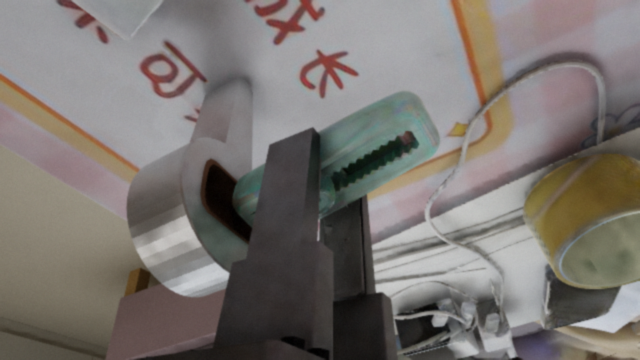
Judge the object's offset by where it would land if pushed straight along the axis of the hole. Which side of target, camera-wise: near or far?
Far.

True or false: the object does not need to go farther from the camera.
True

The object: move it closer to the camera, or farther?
Closer

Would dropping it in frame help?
No

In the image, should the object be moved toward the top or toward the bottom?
Top

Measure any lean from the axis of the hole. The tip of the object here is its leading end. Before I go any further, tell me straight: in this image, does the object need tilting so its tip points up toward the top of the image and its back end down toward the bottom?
Yes

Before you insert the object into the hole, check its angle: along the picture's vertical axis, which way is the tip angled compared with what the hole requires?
Down

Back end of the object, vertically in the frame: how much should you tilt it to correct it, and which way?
5.1°, down

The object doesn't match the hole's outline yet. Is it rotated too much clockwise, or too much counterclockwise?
It's rotated too much clockwise.

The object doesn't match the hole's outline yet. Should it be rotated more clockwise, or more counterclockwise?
It should be rotated more counterclockwise.

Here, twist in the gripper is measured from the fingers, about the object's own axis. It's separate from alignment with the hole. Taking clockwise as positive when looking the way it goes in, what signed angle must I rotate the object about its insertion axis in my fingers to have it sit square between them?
-11.8°
